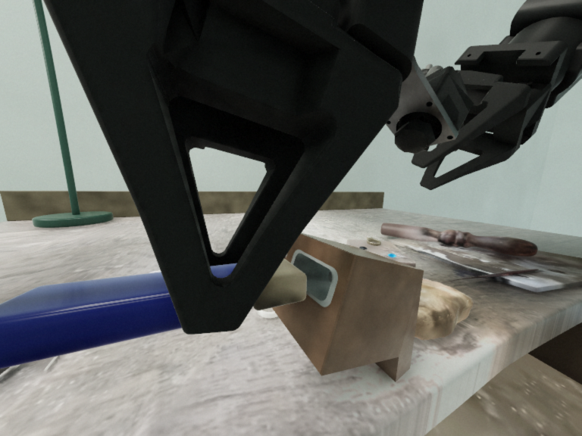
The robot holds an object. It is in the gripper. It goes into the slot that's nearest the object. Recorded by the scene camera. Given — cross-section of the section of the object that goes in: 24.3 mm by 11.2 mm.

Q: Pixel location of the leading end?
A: (295, 277)

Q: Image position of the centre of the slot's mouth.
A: (309, 274)

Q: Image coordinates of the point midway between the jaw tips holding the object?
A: (212, 306)

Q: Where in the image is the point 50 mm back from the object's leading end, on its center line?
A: (145, 300)

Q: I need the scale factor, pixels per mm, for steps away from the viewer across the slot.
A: 1.5

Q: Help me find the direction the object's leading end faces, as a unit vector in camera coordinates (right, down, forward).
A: [0.92, -0.02, 0.38]

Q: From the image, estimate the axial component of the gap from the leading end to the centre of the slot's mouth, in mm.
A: 4.8 mm

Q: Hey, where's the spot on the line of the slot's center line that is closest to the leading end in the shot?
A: (299, 273)

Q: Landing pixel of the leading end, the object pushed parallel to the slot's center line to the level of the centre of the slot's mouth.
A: (304, 278)

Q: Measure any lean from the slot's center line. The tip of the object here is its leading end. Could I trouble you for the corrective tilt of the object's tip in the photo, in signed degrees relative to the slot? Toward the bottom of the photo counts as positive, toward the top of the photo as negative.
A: +13°

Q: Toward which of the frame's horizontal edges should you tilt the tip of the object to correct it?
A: Toward the bottom edge

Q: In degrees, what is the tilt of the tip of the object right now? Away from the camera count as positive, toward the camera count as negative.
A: -12°

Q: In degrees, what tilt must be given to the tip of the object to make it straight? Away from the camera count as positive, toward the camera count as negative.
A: +12°

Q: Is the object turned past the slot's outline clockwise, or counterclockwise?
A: counterclockwise

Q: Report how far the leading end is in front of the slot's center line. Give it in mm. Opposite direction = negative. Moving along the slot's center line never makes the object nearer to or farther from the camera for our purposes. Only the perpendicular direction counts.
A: -2.8
